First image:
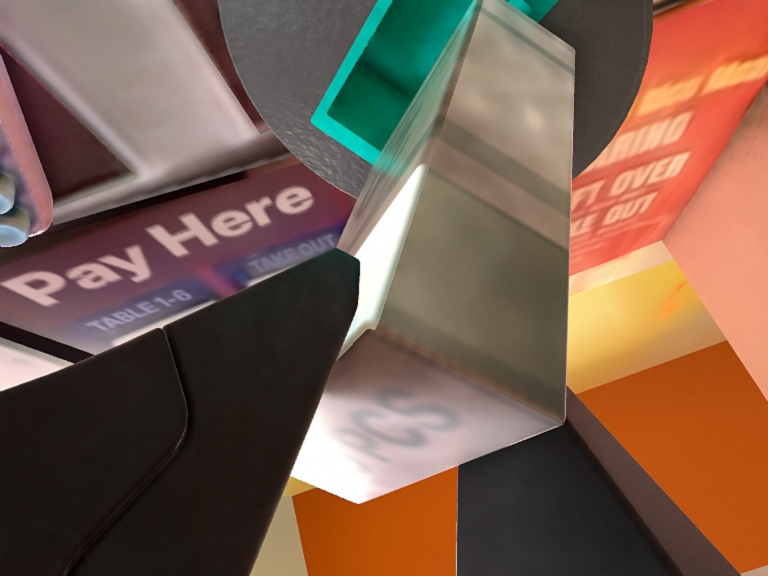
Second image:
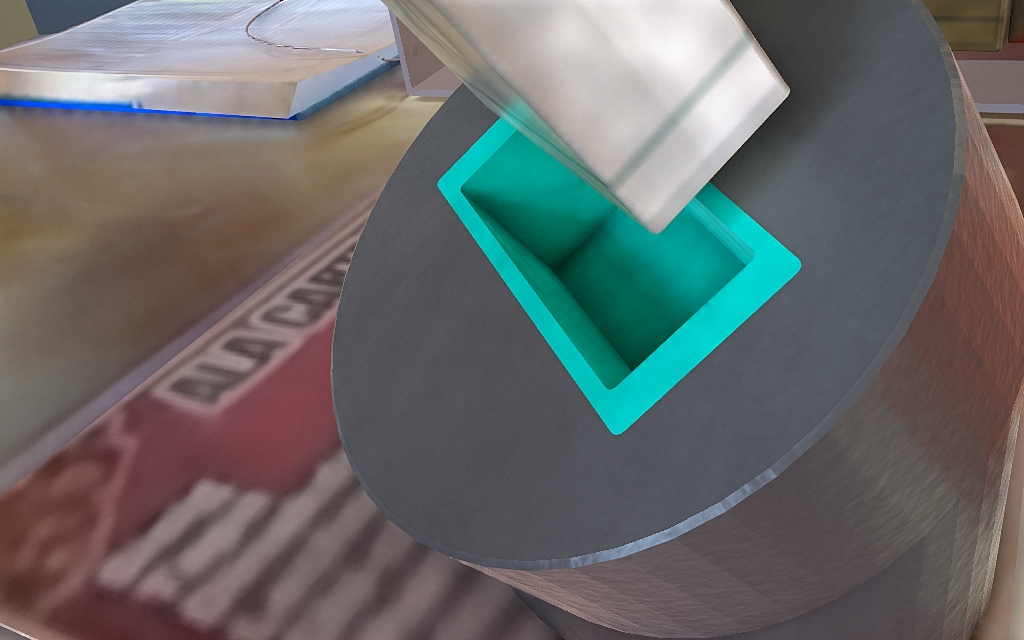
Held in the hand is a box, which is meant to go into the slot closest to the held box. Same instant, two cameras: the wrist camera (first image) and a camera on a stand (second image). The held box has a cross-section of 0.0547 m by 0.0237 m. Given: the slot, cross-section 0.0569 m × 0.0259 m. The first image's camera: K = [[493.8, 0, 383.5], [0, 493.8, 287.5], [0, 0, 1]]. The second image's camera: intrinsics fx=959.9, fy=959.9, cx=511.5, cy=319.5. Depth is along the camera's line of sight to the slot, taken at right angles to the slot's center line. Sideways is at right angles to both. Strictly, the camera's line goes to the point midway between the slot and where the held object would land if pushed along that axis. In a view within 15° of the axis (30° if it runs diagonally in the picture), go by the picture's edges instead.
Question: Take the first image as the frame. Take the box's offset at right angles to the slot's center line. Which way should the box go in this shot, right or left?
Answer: It should go left.

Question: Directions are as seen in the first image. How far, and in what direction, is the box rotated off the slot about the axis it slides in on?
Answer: 5 degrees counterclockwise

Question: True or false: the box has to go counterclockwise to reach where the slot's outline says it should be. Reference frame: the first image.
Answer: False.

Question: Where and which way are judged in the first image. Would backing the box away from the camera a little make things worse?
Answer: Yes

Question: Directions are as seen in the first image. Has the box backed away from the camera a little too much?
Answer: Yes

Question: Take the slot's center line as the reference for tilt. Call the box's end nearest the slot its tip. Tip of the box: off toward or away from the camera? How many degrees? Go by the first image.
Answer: Away, 4°

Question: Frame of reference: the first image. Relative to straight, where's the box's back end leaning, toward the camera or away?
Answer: It's leaning toward the camera.

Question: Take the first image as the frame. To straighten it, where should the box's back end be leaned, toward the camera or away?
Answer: It should be leaned away from the camera.
